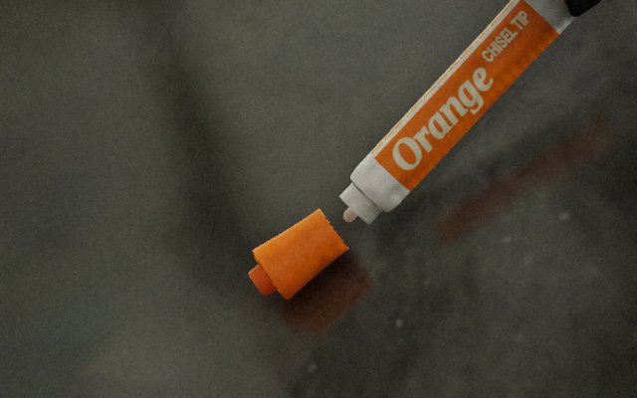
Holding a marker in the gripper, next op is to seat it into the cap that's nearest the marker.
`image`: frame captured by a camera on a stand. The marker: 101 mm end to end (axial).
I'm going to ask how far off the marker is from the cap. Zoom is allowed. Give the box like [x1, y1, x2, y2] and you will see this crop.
[300, 90, 490, 280]
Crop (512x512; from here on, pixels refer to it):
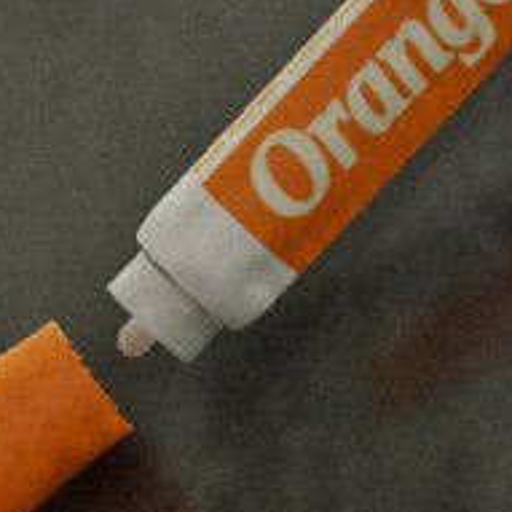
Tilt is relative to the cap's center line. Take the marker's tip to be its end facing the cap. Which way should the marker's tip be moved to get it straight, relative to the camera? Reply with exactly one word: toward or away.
toward
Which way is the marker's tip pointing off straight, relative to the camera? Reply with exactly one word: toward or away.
away
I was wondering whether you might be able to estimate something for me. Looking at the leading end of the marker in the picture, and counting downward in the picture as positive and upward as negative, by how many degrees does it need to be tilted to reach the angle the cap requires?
-10.8°
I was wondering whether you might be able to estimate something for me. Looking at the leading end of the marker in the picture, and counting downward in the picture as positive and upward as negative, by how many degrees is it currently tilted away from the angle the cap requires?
+10.8°
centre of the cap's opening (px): [92, 375]
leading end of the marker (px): [123, 352]
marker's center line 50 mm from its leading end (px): [431, 21]
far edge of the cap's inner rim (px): [93, 374]
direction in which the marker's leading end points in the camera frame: [-0.68, 0.73, 0.09]
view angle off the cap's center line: 89.1 degrees
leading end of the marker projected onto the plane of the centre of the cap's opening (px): [92, 374]
